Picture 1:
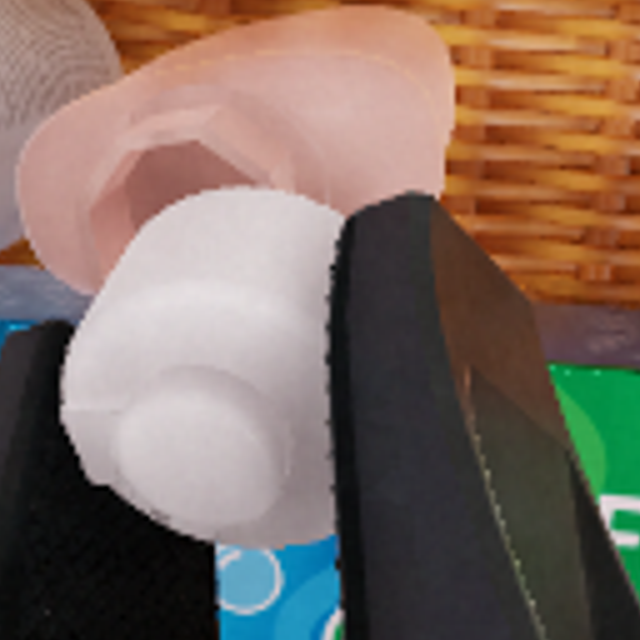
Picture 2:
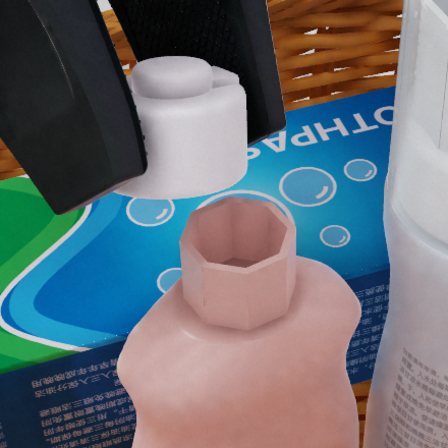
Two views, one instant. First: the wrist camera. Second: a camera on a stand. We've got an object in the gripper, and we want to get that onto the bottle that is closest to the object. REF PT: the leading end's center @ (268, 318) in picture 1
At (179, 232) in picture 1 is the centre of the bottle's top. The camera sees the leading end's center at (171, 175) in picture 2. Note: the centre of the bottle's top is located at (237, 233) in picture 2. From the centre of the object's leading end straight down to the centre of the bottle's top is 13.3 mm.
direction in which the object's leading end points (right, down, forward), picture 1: [0.27, -0.60, 0.75]
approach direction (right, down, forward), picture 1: [0.17, -0.32, 0.93]
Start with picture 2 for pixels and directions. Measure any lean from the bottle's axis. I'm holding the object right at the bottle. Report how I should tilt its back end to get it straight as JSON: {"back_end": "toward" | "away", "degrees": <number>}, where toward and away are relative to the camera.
{"back_end": "toward", "degrees": 20}
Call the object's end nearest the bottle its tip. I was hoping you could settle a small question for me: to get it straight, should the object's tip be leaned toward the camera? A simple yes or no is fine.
No
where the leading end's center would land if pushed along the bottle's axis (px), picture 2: (175, 234)
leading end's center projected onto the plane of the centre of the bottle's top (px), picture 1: (286, 276)
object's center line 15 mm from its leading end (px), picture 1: (218, 437)
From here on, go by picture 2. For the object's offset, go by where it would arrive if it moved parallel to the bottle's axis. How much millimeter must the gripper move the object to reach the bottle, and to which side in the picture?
11 mm to the right
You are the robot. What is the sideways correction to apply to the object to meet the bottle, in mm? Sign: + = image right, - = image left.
+11 mm
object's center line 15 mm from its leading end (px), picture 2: (166, 86)
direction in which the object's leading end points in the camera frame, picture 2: [0.02, 0.91, 0.41]
